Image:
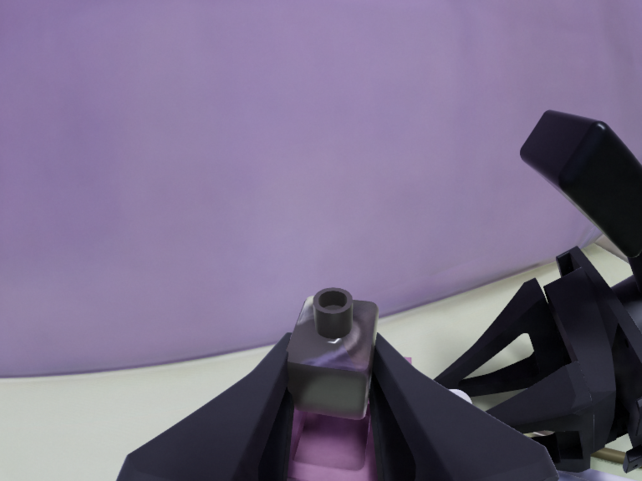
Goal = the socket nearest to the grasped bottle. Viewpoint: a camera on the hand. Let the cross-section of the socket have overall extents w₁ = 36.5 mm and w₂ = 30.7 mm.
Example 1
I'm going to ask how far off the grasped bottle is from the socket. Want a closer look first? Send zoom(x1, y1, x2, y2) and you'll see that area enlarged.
zoom(210, 201, 490, 481)
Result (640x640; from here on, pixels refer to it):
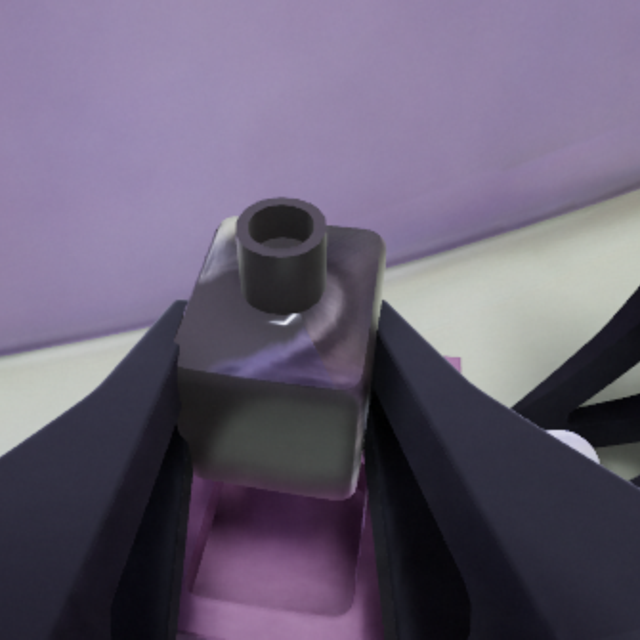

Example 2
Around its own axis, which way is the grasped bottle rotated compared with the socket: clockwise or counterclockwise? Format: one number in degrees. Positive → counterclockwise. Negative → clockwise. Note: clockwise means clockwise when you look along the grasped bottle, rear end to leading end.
-1

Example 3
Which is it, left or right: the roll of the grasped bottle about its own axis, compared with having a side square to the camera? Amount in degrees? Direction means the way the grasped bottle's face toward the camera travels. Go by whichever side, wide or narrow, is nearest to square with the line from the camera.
9° left

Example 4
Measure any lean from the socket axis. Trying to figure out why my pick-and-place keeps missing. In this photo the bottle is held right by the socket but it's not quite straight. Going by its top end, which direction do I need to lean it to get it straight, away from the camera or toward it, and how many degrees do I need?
Away from the camera, 4°

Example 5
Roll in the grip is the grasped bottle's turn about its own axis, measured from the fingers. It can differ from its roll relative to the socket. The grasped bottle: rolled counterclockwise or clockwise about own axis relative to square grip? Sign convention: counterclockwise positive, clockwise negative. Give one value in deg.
-12

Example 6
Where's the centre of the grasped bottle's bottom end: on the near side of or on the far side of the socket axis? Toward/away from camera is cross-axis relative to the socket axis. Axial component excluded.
far side

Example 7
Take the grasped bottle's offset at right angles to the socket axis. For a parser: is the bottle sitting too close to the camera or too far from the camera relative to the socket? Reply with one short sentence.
It is too far from the camera.
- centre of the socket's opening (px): (283, 526)
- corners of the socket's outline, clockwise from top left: (225, 443), (371, 462), (351, 619), (181, 592)
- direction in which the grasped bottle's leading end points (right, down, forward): [0.01, 0.86, 0.52]
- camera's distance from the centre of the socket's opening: 14.9 cm
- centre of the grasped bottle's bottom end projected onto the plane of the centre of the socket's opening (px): (283, 509)
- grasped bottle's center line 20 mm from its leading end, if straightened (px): (290, 330)
